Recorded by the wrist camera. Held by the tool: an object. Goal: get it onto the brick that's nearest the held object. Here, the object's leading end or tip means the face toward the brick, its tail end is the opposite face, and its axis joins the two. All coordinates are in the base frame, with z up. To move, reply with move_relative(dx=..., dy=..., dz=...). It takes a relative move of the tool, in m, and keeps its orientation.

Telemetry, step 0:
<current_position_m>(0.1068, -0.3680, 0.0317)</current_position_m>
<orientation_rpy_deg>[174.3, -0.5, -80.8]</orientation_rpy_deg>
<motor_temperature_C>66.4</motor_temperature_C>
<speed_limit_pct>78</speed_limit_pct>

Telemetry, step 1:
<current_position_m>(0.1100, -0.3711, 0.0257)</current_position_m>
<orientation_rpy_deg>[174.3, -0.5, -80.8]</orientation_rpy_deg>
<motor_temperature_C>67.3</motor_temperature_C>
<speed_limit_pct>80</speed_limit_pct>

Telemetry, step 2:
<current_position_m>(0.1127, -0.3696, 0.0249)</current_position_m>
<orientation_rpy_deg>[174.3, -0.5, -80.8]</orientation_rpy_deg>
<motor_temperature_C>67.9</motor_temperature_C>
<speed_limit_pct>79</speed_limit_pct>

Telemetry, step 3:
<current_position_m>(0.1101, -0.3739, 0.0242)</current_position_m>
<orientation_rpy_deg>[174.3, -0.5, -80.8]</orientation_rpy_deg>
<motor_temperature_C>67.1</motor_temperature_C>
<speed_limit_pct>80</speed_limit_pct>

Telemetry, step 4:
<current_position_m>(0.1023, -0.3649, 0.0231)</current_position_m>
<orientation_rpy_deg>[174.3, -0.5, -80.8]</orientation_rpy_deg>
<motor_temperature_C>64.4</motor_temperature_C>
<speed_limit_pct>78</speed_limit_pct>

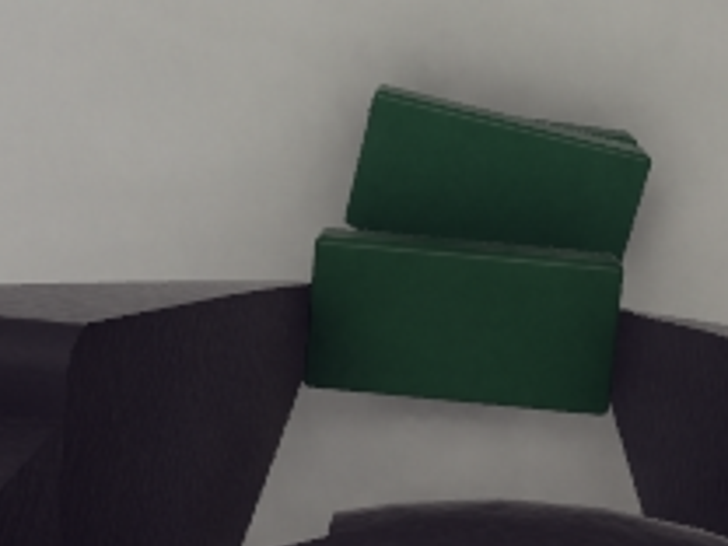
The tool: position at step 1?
(0.1100, -0.3711, 0.0257)

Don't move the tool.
move_relative(dx=0.0000, dy=0.0000, dz=0.0000)

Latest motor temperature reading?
64.4 C
